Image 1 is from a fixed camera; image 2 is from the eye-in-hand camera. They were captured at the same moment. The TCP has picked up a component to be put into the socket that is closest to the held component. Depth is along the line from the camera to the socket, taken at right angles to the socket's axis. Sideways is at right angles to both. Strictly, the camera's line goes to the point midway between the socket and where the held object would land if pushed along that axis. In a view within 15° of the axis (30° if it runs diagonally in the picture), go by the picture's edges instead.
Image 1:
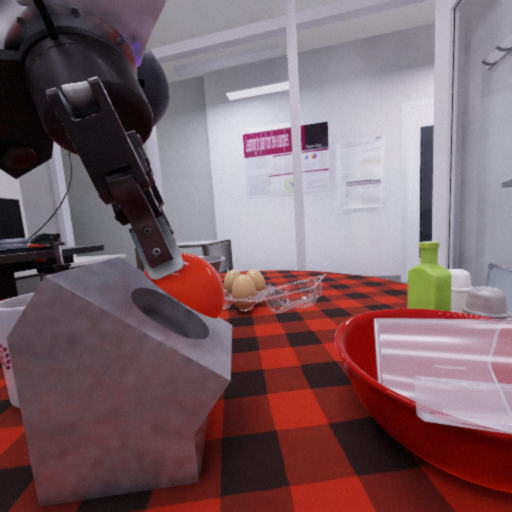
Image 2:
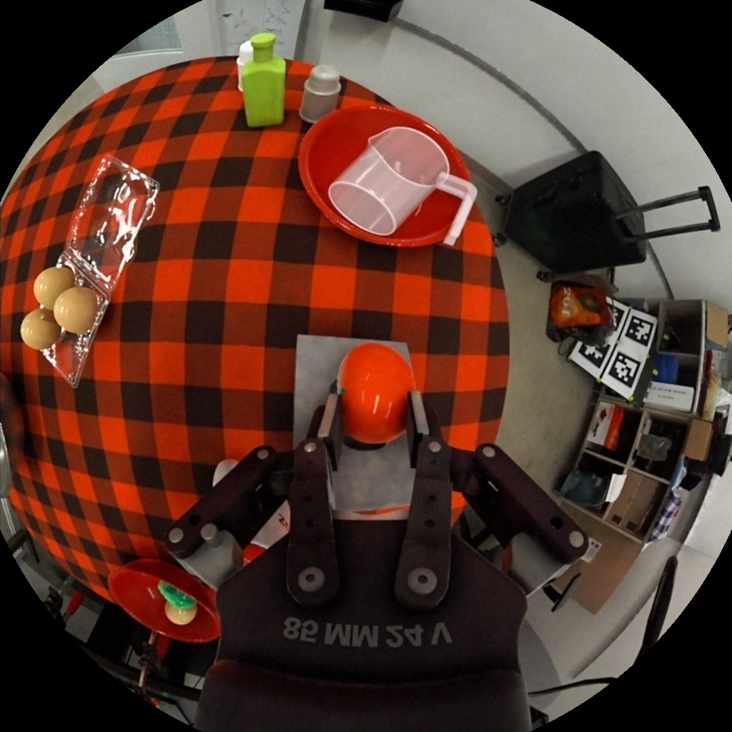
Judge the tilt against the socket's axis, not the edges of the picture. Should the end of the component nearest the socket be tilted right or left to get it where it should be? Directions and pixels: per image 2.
left
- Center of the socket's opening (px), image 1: (172, 313)
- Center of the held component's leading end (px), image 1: (181, 294)
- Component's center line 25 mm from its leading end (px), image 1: (202, 265)
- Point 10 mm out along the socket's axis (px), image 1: (179, 301)
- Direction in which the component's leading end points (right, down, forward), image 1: [-0.56, 0.82, -0.08]
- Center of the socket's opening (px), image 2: (364, 402)
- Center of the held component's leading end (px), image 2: (374, 394)
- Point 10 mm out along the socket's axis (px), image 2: (369, 396)
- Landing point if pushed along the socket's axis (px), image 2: (367, 405)
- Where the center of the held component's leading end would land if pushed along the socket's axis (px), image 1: (169, 312)
